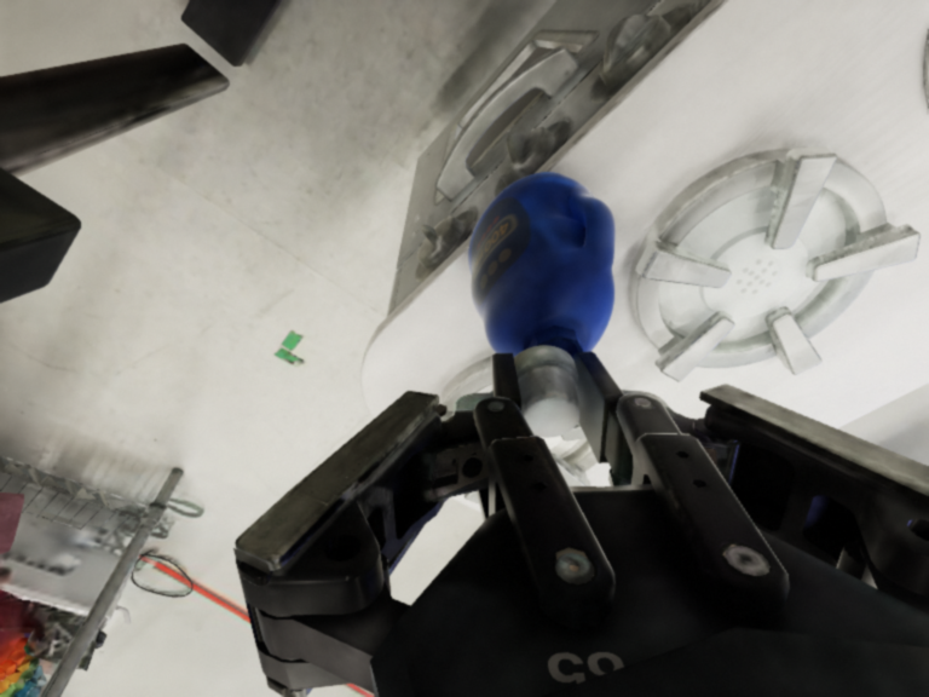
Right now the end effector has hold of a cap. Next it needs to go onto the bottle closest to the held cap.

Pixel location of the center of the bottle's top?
[557, 358]

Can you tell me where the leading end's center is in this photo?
[540, 371]

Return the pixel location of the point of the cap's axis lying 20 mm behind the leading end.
[549, 410]

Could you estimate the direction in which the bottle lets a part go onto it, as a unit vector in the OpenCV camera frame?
[-0.02, -0.61, 0.79]

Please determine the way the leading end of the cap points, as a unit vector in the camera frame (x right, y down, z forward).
[-0.02, -0.60, 0.80]

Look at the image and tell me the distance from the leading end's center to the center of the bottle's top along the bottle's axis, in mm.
2.4 mm

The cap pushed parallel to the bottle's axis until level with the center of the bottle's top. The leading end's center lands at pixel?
[539, 367]

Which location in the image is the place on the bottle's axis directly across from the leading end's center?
[558, 362]

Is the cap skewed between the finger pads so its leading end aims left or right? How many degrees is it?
Left, 1 deg

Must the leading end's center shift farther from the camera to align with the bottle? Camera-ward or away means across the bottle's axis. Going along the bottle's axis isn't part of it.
No
